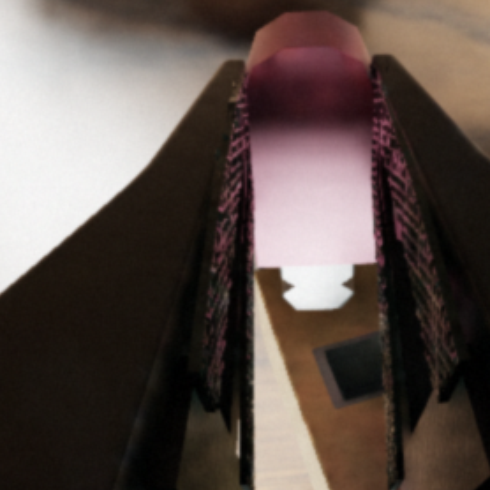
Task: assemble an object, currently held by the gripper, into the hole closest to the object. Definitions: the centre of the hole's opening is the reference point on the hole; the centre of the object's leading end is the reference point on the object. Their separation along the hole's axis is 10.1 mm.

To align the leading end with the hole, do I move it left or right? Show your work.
Leading end at (318, 300), hole at (387, 359)
Gap along the axis ≈ 10.1 mm
Pushed straight in, it lands at (319, 329)
Its miss has a component of 68.6 px left
Scale that way ≈ 5.2 px/mm
Offset = 68.6 / 5.2 = 13.2 mm
Answer: right
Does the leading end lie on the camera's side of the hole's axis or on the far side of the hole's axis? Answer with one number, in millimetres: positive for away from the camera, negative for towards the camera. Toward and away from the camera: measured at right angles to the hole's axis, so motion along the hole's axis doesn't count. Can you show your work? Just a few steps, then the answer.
Leading end at (318, 300), hole at (387, 359)
Gap along the axis ≈ 10.1 mm
Pushed straight in, it lands at (319, 329)
Its miss has a component of 30.1 px away from the camera
Scale that way ≈ 4.07 px/mm
Offset = 30.1 / 4.07 = 7.4 mm
Answer: 7.4
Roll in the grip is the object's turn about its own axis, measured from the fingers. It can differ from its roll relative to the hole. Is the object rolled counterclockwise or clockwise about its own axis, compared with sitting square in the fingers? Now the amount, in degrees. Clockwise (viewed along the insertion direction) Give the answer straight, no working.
clockwise, 1 degree
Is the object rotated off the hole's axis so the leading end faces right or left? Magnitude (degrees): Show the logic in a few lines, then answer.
Leading end at (318, 300)
50 mm back along its center line: (308, 82)
If it were straight, that would be at (310, 88)
The difference has a component of 2.3 px left
At about 6.91 px/mm, that's 2.3 / 6.91 = 0.3 mm
Its tail end leans asin(0.3 / 50) = 0° that way
Answer: 0 degrees
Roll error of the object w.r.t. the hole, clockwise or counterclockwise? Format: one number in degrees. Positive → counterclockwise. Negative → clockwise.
-16
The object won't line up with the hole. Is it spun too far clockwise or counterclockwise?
It's spun 16° too far clockwise.
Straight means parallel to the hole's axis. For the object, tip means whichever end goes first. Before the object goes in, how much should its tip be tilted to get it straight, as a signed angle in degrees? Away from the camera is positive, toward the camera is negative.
+2°
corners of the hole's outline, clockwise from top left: (323, 351), (426, 320), (452, 366), (343, 401)
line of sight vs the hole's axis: 32 degrees
